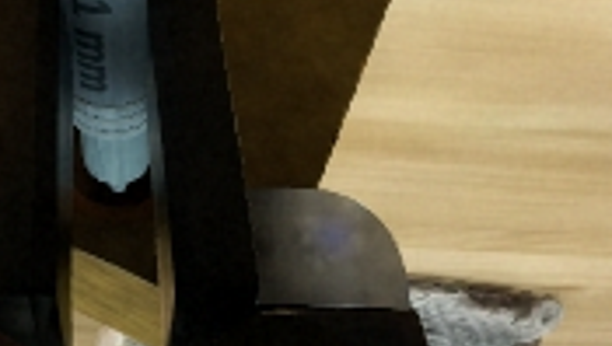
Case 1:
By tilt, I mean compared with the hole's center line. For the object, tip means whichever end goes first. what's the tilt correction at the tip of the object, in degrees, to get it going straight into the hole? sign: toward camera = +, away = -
-5°
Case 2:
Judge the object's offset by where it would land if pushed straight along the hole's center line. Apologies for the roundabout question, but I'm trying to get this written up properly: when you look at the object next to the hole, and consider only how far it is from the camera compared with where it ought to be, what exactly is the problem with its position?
It's too close to the camera
